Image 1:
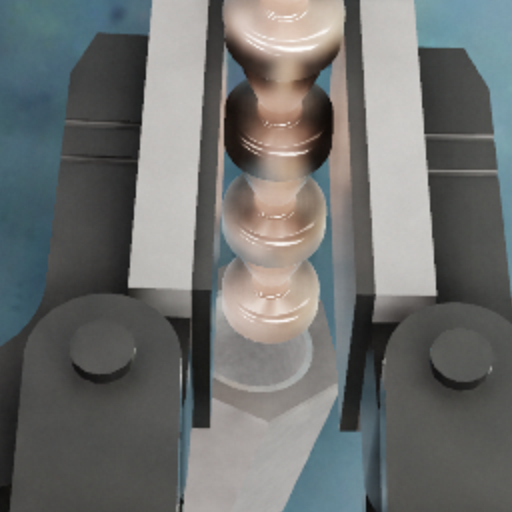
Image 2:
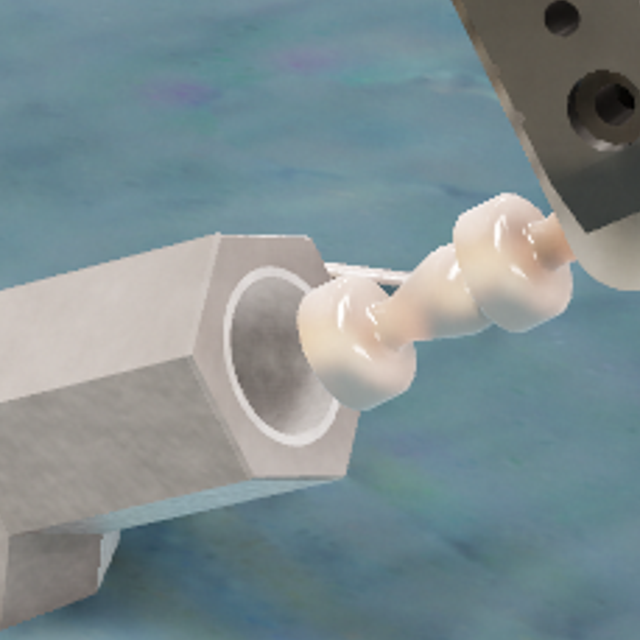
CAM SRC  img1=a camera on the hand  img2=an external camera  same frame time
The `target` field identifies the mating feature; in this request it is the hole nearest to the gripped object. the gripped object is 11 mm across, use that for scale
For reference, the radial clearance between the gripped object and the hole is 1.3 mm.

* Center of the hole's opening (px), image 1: [249, 339]
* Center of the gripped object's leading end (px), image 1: [269, 304]
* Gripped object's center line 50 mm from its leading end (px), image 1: [283, 23]
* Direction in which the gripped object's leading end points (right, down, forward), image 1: [-0.11, 0.52, 0.85]
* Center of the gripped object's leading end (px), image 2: [333, 354]
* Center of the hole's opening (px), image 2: [283, 356]
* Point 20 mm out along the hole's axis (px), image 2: [467, 310]
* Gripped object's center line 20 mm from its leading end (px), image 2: [528, 255]
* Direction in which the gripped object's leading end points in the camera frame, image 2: [-0.77, 0.41, 0.49]
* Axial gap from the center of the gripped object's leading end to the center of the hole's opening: 6 mm
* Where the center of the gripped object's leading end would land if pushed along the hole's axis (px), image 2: [280, 367]
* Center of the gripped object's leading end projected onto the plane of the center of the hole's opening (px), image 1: [257, 335]

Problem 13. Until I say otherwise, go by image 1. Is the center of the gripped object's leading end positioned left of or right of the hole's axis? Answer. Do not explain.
Right

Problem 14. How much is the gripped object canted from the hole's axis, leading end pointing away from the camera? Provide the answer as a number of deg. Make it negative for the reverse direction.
13

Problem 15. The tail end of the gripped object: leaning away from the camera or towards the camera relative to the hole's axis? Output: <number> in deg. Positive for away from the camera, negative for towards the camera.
-13

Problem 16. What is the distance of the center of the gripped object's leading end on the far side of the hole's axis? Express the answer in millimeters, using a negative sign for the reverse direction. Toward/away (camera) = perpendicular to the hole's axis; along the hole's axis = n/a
1

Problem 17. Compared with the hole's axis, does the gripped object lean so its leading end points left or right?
Right
